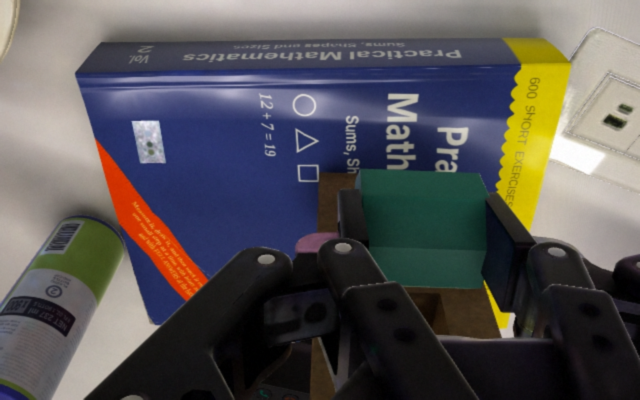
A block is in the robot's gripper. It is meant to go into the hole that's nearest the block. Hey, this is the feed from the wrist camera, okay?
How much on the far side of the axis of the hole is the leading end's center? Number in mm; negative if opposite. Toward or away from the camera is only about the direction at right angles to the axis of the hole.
9.3

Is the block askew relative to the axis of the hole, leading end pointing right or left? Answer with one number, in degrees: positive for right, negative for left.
-1

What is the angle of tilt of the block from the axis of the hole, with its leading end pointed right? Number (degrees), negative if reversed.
-1

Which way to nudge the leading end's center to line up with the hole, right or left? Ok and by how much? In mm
left, 1.8 mm

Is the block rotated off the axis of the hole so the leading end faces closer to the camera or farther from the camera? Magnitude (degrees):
closer, 1 degree
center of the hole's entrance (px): (392, 330)
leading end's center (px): (407, 271)
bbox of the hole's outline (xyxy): [335, 290, 459, 379]
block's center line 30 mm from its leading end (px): (419, 203)
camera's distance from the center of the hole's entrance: 20.1 cm
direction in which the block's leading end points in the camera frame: [-0.04, 0.82, 0.57]

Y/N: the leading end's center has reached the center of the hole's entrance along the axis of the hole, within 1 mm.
no
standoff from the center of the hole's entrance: 22.2 mm
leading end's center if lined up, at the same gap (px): (399, 288)
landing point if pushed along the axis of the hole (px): (400, 313)
